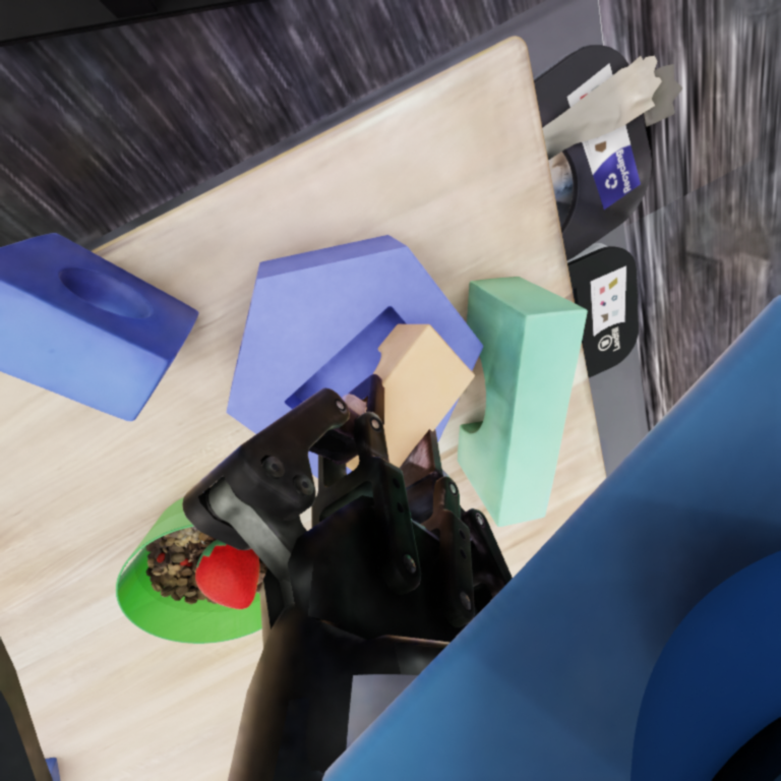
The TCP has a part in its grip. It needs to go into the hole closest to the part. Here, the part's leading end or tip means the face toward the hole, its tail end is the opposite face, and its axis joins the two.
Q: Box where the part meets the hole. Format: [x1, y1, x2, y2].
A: [140, 260, 450, 570]
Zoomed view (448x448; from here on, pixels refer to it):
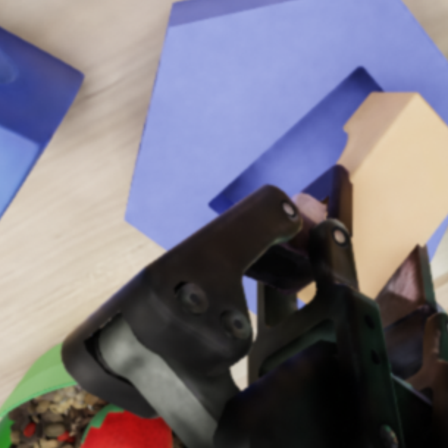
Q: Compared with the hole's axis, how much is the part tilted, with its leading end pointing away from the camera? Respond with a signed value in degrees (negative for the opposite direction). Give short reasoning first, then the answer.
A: Leading end at (343, 196)
30 mm back along its center line: (375, 210)
If it were straight, that would be at (362, 237)
The difference has a component of 16.2 px nearer to the camera
At about 2.37 px/mm, that's 16.2 / 2.37 = 6.8 mm
Its tail end leans asin(6.8 / 30) = 13° that way, so its leading end points further from the camera
=> 13
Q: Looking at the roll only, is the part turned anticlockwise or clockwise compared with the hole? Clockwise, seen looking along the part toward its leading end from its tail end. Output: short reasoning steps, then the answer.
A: Across its leading end, its midline runs from (281, 274) to (403, 122)
Matched to the hole, that would run from (278, 272) to (405, 125)
So it's rolled about 2° anticlockwise
=> Anticlockwise
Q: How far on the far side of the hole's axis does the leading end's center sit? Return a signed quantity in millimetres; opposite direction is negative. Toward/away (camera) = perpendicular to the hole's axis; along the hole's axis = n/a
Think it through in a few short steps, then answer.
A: Leading end at (343, 196), hole at (317, 170)
Gap along the axis ≈ 14.5 mm
Pushed straight in, it lands at (336, 180)
Its miss has a component of 16.2 px further from the camera
Scale that way ≈ 2.14 px/mm
Offset = 16.2 / 2.14 = 7.6 mm
=> 7.6
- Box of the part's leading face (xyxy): [244, 90, 433, 301]
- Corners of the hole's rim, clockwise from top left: (205, 203), (360, 64), (425, 138), (279, 263)
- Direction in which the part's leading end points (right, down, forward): [-0.40, -0.14, 0.91]
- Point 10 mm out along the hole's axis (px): (322, 181)
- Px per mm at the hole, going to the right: 2.5
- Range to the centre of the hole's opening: 24.6 cm
